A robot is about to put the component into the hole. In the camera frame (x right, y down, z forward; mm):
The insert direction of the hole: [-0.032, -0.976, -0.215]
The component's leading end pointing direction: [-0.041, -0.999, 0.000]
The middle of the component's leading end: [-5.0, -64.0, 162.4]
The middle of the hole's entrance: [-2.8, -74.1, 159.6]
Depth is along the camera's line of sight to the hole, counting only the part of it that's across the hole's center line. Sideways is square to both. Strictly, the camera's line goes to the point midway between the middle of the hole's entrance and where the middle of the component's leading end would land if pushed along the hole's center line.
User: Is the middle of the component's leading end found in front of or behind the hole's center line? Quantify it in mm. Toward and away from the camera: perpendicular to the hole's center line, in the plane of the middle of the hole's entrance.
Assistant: behind, 1 mm

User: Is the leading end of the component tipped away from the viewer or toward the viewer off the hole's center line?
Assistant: away

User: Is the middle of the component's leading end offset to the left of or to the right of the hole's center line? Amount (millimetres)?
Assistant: left, 3 mm
